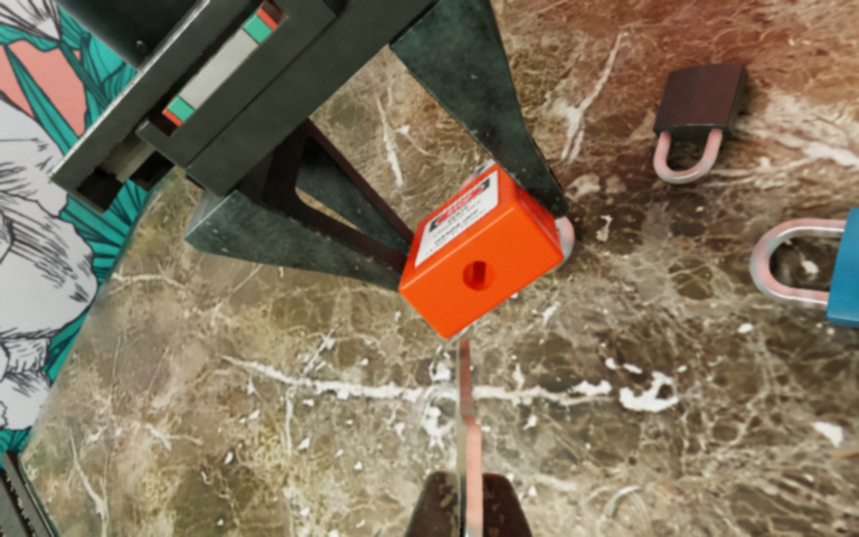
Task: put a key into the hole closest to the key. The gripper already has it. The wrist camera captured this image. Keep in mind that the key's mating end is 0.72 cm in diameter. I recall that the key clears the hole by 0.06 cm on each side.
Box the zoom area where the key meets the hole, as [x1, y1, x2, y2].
[330, 220, 560, 450]
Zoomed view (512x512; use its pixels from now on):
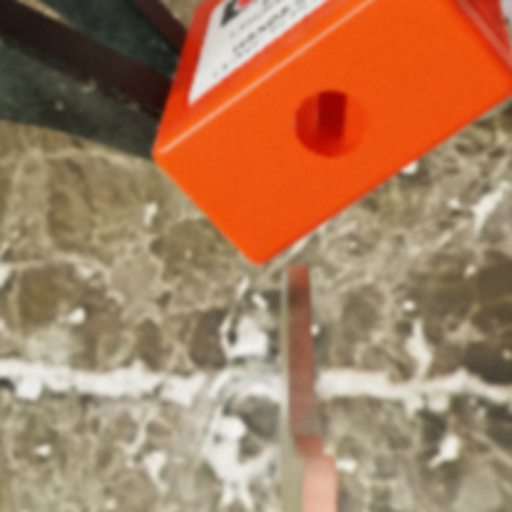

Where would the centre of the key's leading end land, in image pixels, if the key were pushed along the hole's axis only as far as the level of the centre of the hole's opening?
[304, 143]

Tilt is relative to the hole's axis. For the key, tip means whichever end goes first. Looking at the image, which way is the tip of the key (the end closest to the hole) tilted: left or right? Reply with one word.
left

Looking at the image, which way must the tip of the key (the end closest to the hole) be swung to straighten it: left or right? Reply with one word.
right

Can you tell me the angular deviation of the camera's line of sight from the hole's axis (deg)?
26.5°

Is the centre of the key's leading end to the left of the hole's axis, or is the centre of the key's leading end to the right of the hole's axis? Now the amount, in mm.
left, 2.8 mm

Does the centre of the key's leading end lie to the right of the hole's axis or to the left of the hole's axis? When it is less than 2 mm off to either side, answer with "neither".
left

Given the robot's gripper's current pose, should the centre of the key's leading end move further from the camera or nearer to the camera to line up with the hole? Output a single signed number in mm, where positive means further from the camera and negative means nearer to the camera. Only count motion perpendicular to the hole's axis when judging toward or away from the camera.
-2.6

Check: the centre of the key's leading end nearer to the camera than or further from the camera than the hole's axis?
further

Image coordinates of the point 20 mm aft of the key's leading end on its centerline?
[297, 416]

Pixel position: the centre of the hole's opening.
[330, 124]

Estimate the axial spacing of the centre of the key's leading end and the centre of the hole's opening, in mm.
28.6 mm

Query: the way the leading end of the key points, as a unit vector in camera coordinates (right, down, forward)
[0.03, -0.44, 0.90]

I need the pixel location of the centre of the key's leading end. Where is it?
[293, 281]
